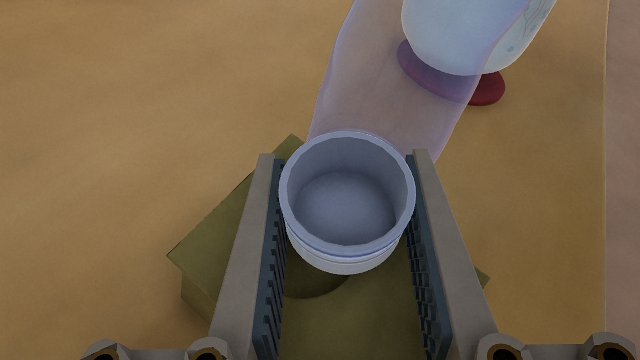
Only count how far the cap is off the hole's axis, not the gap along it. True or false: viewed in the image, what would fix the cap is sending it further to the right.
False

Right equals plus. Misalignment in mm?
12 mm

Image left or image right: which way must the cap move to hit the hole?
Image left

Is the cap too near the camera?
No

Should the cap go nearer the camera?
Yes
